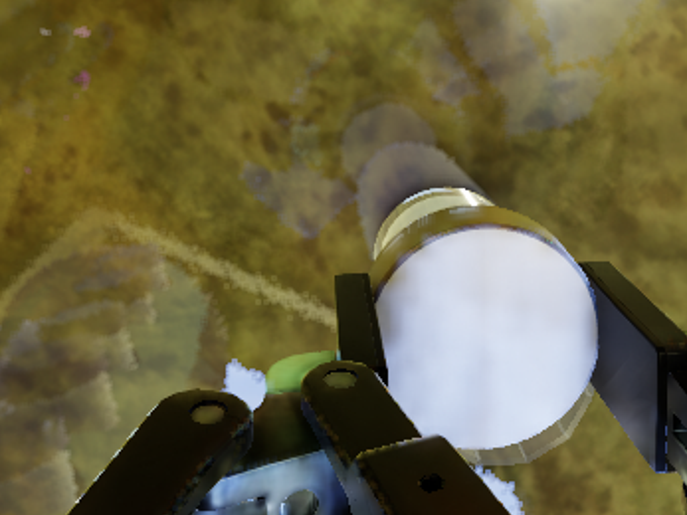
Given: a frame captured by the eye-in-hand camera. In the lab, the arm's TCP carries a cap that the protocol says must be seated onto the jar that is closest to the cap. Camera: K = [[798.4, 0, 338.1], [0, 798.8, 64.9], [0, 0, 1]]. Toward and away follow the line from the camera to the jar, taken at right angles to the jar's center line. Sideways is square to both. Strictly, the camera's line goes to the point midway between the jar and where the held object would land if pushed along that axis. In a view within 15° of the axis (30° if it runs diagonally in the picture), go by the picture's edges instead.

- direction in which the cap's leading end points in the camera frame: [-0.03, -0.09, 1.00]
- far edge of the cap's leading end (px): (519, 407)
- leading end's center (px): (470, 311)
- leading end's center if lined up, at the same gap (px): (505, 384)
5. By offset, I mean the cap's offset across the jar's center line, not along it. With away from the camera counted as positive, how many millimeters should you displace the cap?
17.0 mm
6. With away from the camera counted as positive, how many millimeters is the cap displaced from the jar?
-17.0 mm
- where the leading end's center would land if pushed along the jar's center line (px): (468, 306)
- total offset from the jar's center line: 17.0 mm
